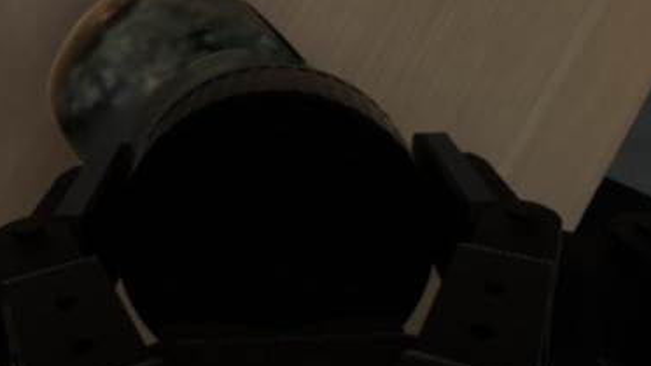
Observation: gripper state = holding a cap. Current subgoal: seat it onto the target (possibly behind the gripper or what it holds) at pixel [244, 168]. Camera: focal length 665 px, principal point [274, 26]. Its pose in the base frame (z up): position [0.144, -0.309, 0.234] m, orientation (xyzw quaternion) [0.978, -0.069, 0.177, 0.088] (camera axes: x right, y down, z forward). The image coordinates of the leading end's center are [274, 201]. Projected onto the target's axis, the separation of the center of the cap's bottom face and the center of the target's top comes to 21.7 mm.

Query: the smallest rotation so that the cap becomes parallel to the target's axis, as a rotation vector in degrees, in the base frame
[1, 20, 0]

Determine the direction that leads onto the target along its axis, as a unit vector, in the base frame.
[0.00, 0.00, -1.00]

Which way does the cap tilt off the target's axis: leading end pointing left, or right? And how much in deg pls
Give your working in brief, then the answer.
Leading end at [274, 201]
10 mm back along its center line: [275, 222]
If it were straight, that would be at [291, 219]
The difference has a component of 15.1 px left
At about 4.47 px/mm, that's 15.1 / 4.47 = 3.4 mm
Its back end leans asin(3.4 / 10) = 20° that way, so its leading end points right
Answer: 20° right

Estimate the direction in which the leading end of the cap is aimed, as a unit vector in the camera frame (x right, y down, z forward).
[-0.02, -0.18, 0.98]

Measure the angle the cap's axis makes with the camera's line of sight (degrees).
25

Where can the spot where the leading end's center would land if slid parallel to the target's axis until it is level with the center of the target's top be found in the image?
[244, 167]
